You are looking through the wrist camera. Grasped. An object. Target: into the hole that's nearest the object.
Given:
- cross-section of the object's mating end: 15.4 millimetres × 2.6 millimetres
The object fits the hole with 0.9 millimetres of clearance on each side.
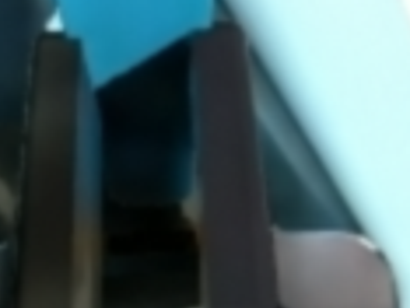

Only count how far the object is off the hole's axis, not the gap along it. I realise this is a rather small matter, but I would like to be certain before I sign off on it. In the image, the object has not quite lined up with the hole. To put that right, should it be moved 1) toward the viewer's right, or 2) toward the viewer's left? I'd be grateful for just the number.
1

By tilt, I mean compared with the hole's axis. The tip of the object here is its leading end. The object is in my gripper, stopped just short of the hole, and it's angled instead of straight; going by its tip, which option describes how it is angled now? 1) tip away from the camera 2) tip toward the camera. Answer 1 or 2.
1

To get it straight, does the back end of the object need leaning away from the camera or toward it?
Away from the camera

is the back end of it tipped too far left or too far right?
left

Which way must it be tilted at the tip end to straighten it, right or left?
left

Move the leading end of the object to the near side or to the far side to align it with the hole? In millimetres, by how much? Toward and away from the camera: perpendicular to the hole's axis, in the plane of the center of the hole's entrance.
7 mm to the near side

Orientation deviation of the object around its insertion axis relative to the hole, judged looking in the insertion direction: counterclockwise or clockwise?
clockwise

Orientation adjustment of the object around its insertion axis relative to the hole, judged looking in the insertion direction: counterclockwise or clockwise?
counterclockwise
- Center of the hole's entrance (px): (152, 242)
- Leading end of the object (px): (152, 200)
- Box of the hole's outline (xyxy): [105, 228, 199, 256]
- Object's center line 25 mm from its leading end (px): (143, 142)
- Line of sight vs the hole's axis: 25 degrees
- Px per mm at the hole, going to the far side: 4.8
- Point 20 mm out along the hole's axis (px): (170, 193)
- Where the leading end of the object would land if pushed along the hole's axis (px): (150, 205)
